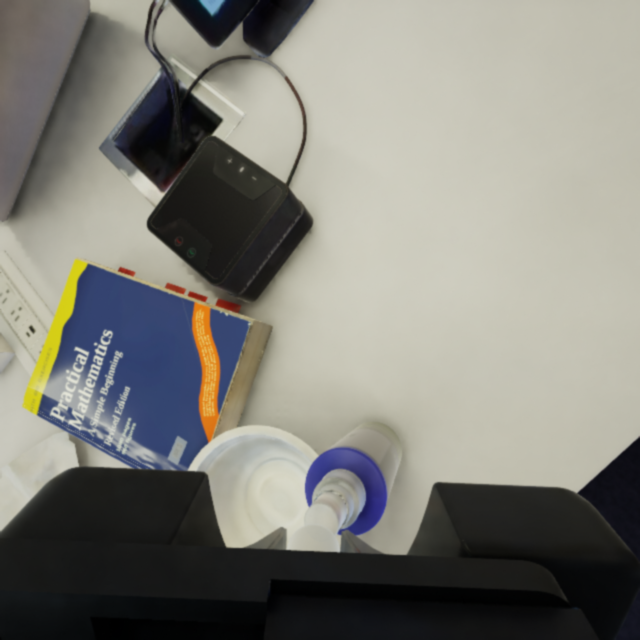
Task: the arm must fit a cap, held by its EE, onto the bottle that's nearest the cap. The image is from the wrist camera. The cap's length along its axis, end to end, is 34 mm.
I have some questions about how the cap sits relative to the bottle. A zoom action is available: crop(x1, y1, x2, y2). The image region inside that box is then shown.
crop(250, 480, 400, 630)
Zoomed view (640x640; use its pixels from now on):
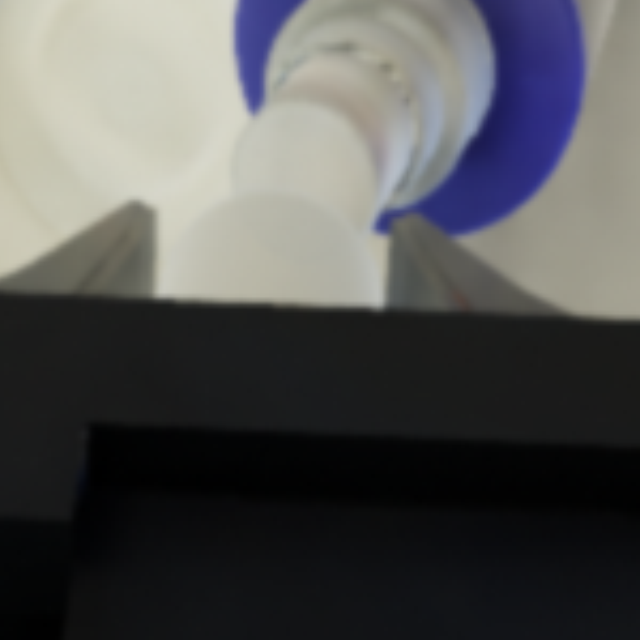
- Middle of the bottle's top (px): (302, 184)
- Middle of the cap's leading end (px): (270, 314)
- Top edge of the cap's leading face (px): (270, 187)
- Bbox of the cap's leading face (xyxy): [156, 187, 384, 446]
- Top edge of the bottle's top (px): (302, 100)
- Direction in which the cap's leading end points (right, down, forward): [0.00, 0.26, 0.97]
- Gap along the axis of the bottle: 23 mm
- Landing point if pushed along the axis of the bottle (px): (330, 220)
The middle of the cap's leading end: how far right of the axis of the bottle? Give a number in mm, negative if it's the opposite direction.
3
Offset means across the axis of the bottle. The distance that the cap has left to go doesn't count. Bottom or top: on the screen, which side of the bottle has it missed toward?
bottom
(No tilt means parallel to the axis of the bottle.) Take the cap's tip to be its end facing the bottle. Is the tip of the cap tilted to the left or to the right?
The tip is tilted to the left.
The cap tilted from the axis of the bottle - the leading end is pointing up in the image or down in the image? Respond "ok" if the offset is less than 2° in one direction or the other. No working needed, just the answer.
Down
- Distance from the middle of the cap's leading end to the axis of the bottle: 5 mm
